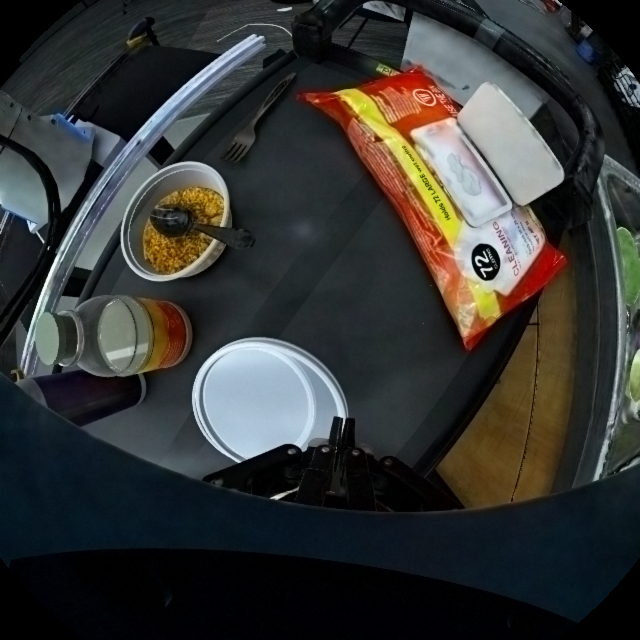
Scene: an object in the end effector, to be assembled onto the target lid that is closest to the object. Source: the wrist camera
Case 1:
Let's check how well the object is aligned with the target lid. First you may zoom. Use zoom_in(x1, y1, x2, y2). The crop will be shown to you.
zoom_in(160, 240, 470, 550)
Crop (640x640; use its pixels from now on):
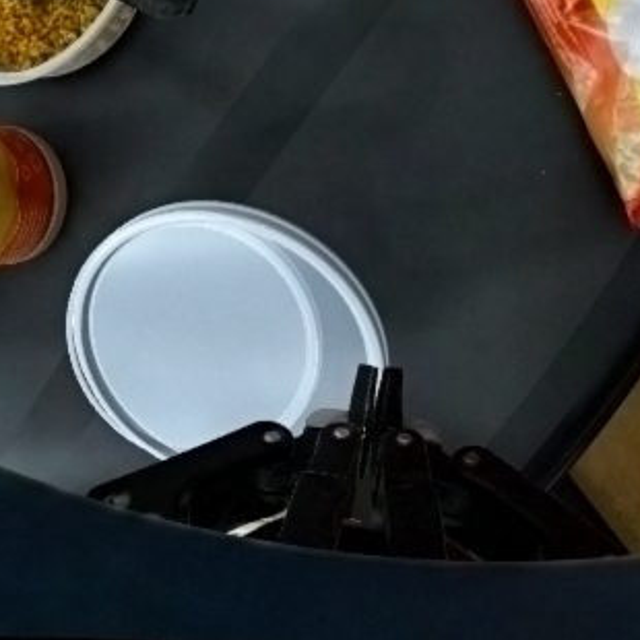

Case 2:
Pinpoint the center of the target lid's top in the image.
(185, 346)

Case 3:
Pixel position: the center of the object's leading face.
(223, 357)

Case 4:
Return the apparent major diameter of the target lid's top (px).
264

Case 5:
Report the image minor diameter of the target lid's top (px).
238

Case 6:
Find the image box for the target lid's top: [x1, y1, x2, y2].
[66, 212, 320, 463]

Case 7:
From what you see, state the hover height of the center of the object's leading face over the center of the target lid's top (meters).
0.037

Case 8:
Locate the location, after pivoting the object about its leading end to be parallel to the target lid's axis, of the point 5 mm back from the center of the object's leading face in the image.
(220, 361)

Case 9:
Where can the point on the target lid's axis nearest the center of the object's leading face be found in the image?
(160, 373)

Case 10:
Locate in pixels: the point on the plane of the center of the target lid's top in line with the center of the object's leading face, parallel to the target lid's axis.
(240, 331)

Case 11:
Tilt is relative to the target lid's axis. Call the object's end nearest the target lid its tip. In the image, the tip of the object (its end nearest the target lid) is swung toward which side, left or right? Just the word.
right

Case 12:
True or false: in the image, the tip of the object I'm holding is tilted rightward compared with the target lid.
True

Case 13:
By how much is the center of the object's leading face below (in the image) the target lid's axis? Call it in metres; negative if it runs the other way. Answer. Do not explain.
-0.008

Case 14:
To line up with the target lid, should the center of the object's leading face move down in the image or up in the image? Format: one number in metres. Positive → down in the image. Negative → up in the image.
+0.008

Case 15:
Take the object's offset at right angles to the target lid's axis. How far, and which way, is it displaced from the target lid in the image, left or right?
25 mm right

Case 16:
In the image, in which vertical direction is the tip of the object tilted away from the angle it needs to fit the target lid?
Up

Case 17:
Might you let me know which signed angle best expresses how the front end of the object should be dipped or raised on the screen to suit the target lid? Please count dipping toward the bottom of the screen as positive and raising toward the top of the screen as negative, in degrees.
+14°

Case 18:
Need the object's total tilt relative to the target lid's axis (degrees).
16
